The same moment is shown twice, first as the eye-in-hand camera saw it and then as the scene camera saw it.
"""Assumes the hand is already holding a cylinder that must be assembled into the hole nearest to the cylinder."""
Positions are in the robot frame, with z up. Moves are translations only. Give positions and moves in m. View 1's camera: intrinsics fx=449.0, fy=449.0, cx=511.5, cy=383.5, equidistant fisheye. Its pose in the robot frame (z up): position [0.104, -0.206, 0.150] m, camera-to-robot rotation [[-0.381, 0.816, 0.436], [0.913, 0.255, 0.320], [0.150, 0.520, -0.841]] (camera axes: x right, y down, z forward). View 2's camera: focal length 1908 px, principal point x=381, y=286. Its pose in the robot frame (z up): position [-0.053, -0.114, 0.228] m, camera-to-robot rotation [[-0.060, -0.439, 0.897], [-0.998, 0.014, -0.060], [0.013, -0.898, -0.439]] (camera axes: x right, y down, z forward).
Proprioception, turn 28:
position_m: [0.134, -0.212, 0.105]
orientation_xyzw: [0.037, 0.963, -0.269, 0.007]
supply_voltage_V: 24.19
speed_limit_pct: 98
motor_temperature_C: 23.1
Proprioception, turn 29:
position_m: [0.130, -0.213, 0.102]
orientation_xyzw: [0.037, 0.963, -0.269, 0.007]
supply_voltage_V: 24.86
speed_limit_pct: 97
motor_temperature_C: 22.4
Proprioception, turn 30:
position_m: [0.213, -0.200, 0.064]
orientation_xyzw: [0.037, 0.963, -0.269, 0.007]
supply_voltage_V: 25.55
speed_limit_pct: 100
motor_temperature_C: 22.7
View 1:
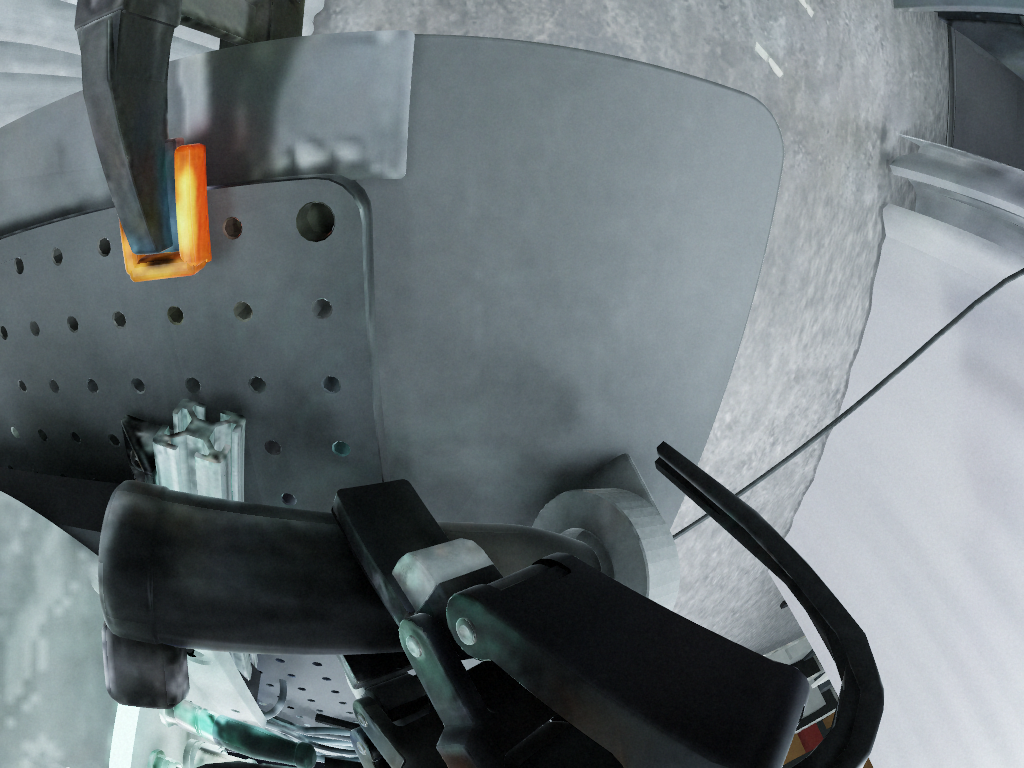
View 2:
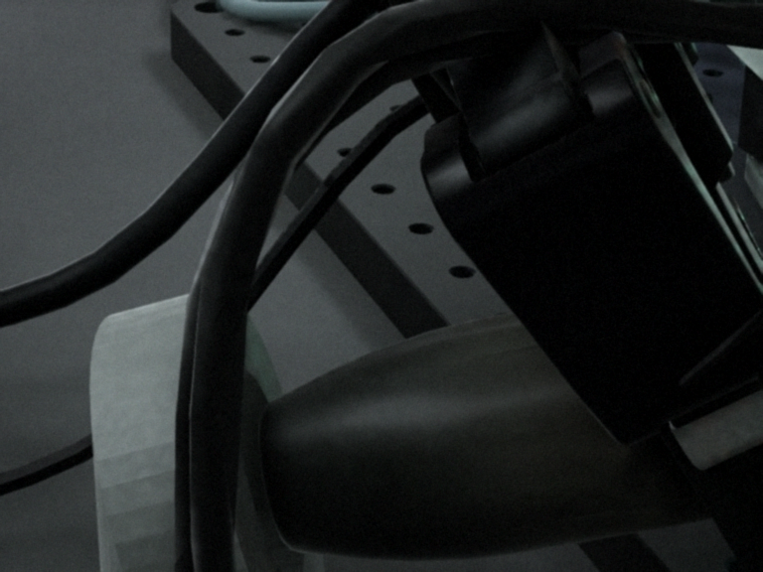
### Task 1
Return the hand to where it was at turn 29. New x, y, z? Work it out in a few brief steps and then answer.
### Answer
Now at [0.213, -0.200, 0.064]
Move by [-0.083, -0.013, 0.038]
x: 0.213 - 0.083 = 0.130
y: -0.200 - 0.013 = -0.213
z: 0.064 + 0.038 = 0.102
Answer: [0.130, -0.213, 0.102]
